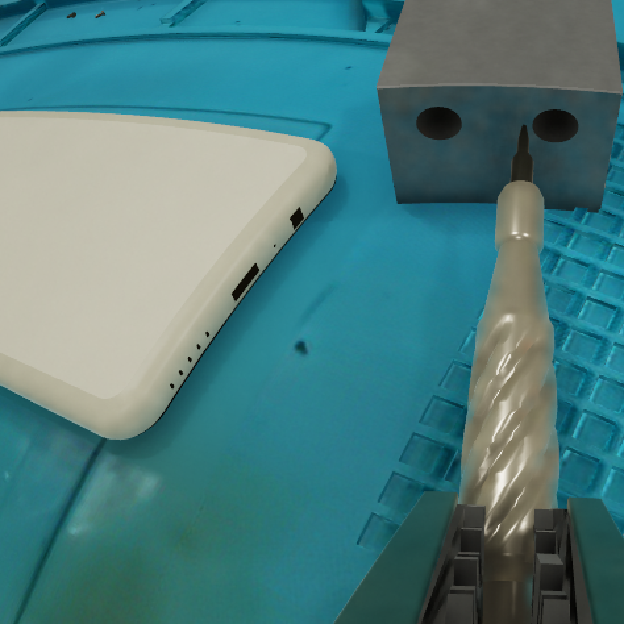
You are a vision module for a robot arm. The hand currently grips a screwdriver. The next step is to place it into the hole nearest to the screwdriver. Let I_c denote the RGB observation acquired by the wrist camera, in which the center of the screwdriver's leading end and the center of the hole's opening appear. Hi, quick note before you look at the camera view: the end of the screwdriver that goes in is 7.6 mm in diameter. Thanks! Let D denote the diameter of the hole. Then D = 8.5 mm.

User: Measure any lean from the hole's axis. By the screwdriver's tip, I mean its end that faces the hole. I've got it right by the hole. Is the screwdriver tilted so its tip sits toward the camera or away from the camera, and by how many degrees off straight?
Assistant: Tip toward the camera, 3°
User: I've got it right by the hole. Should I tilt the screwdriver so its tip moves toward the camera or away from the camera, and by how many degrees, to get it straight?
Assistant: Tip away from the camera, 3°
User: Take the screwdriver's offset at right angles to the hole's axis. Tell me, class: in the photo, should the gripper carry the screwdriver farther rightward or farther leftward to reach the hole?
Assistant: It should carry it farther rightward.
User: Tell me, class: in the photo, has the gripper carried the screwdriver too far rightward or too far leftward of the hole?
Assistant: It has carried it too far leftward.
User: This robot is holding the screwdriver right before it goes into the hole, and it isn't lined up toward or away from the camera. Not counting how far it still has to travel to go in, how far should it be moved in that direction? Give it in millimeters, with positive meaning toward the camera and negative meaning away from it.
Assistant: -2.1 mm
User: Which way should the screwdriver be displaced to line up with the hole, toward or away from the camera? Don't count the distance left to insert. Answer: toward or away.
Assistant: away
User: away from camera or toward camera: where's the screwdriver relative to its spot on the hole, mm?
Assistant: toward camera, 2.1 mm
